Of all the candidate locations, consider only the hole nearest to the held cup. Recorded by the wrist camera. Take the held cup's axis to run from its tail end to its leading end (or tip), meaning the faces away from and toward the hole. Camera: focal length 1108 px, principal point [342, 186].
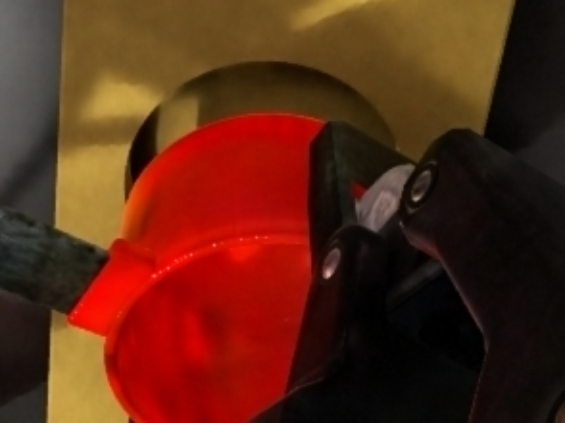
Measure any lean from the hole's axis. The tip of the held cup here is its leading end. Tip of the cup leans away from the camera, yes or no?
No
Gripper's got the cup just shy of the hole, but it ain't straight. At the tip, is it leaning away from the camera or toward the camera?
Toward
